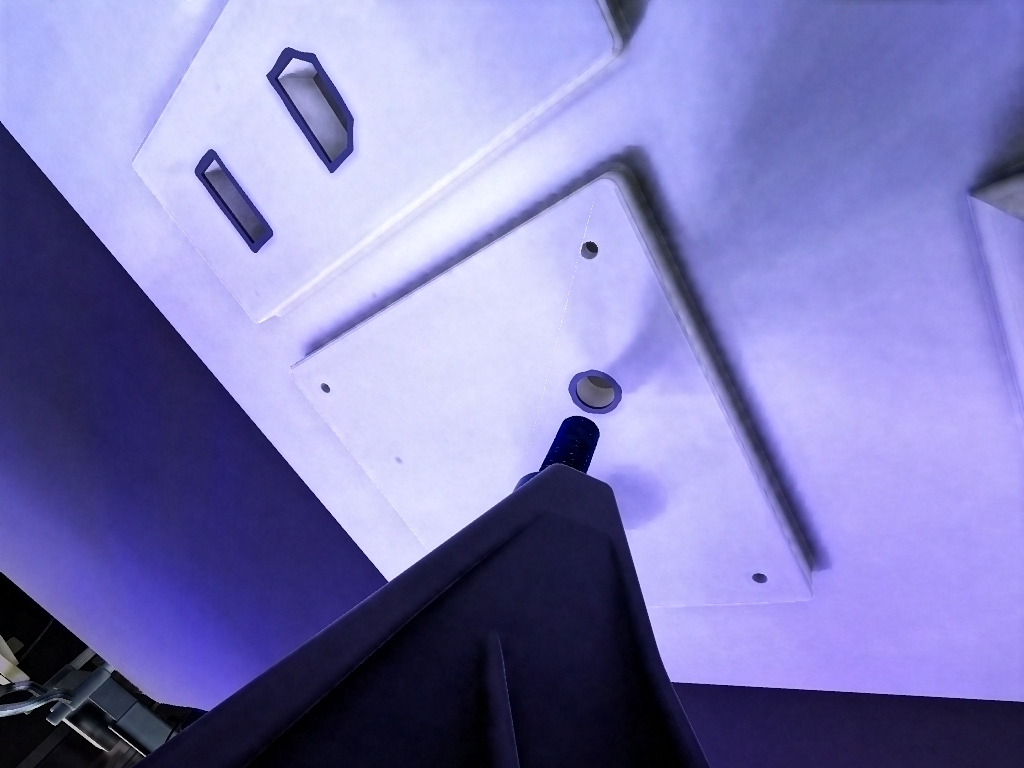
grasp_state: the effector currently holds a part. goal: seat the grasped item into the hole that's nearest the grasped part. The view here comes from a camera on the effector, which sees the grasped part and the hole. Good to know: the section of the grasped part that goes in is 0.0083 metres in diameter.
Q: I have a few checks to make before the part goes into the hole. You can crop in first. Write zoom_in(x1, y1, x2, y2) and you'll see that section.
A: zoom_in(520, 340, 660, 480)
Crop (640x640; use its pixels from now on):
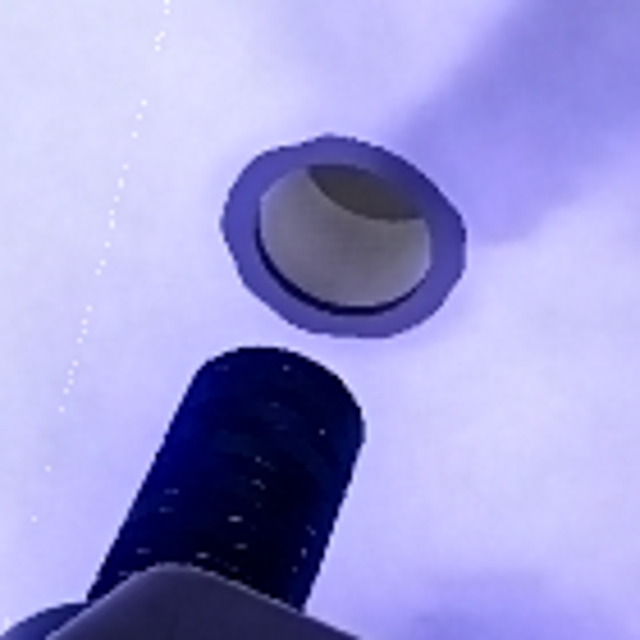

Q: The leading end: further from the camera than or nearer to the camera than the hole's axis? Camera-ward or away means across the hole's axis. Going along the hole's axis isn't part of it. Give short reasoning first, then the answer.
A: Leading end at [275, 414], hole at [341, 241]
Gap along the axis ≈ 12.3 mm
Pushed straight in, it lands at [338, 270]
Its miss has a component of 27.5 px further from the camera
Scale that way ≈ 16.65 px/mm
Offset = 27.5 / 16.65 = 1.7 mm
Answer: further

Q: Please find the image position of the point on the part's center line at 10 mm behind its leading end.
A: [214, 556]

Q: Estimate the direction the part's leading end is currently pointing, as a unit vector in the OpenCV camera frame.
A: [0.37, -0.52, 0.77]

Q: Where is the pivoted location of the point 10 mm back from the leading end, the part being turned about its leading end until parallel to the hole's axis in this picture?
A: [214, 554]
